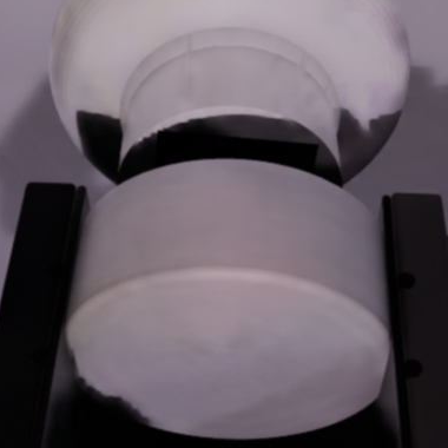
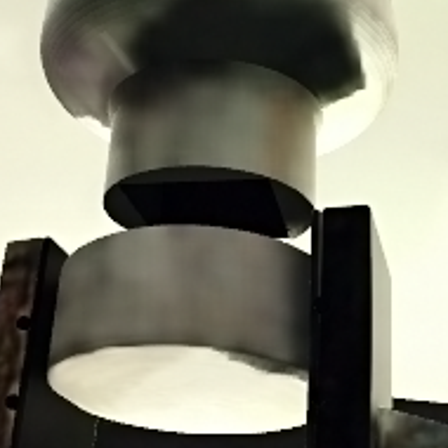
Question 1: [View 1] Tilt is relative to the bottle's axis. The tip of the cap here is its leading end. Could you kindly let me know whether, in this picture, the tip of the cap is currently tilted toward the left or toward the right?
The tip is tilted toward the right.
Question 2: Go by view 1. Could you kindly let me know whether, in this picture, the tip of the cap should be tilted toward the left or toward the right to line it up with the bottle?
The tip should be tilted toward the left.
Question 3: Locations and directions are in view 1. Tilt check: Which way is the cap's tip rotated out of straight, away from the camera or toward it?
The tip is rotated 6° toward the camera.
